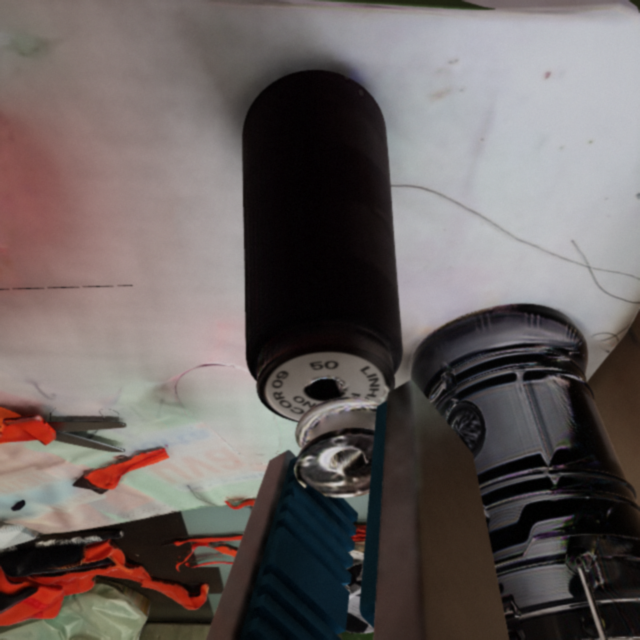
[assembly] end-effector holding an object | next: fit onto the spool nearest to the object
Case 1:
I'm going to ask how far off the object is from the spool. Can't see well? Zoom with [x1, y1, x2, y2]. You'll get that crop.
[170, 270, 490, 590]
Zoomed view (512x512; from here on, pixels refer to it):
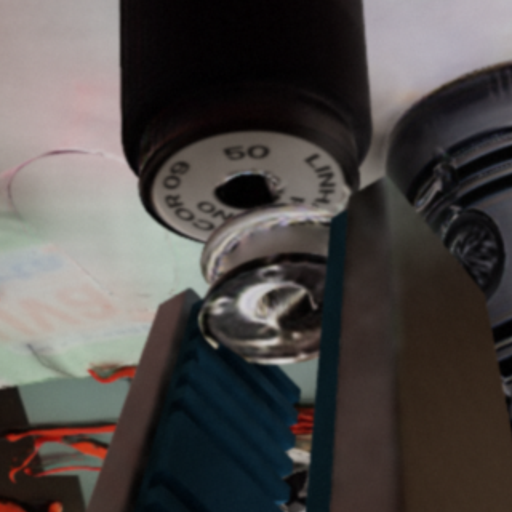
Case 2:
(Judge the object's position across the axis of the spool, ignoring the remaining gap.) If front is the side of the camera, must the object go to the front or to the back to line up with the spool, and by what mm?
To the back, 1.3 mm.
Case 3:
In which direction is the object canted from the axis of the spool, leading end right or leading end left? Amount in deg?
left, 3°
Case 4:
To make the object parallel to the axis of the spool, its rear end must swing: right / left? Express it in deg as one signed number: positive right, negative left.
-3
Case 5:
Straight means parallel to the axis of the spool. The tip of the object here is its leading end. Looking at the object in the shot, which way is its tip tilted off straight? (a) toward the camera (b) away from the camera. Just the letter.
b
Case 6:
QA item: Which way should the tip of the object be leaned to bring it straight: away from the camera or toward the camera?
The tip should be leaned 8° toward the camera.
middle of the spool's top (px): (249, 190)
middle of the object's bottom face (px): (278, 254)
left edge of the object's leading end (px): (199, 261)
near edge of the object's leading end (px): (276, 201)
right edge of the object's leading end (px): (357, 247)
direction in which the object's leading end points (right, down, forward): [-0.07, -0.65, 0.76]
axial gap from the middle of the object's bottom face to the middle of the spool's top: 11.5 mm
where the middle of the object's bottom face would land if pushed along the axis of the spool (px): (274, 184)
